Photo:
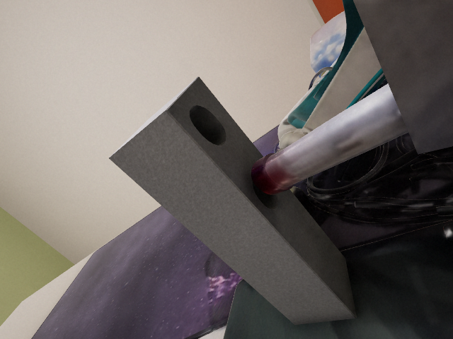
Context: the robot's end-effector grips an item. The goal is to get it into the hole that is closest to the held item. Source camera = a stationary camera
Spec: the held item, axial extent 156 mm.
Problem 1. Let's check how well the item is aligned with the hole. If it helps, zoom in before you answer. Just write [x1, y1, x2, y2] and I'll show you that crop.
[160, 10, 440, 290]
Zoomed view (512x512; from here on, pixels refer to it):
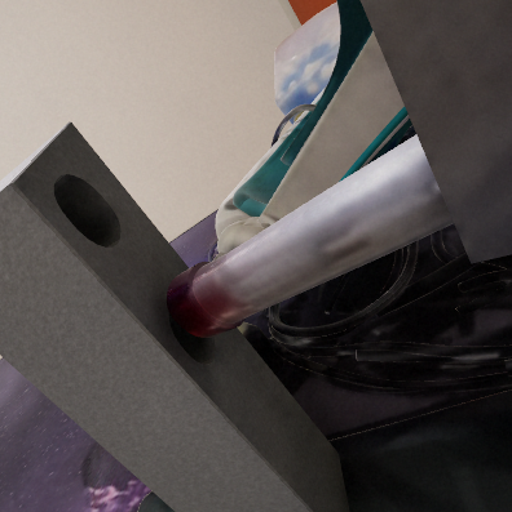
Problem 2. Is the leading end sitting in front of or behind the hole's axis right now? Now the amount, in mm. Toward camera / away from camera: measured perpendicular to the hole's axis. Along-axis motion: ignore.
In front, 2.9 mm
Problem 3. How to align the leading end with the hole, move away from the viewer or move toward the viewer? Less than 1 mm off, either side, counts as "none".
Away
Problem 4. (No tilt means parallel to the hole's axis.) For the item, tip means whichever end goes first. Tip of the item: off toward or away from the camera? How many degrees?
Away, 17°
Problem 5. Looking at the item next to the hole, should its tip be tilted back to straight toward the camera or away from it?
Its tip should be tilted back toward the camera.
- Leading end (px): (196, 306)
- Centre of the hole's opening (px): (193, 331)
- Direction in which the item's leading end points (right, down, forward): [-0.57, 0.38, 0.72]
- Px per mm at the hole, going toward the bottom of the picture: 4.7
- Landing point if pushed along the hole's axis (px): (179, 314)
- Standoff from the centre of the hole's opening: 4.3 mm
